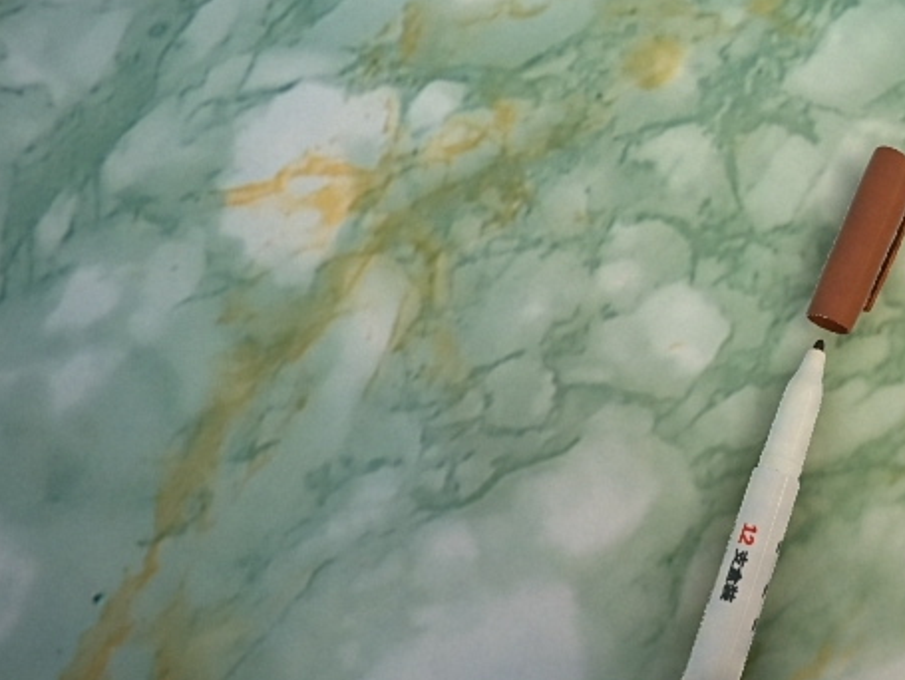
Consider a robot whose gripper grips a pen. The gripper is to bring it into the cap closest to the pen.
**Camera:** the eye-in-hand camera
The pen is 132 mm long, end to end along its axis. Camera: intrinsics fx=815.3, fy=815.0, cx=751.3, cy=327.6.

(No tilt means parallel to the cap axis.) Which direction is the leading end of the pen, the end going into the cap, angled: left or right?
left

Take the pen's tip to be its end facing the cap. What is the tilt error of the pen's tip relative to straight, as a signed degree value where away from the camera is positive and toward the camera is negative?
+10.9°

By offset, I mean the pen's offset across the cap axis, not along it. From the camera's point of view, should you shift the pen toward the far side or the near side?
The near side

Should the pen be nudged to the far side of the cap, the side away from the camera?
No

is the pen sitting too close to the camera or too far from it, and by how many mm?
too far from the camera, 4.9 mm
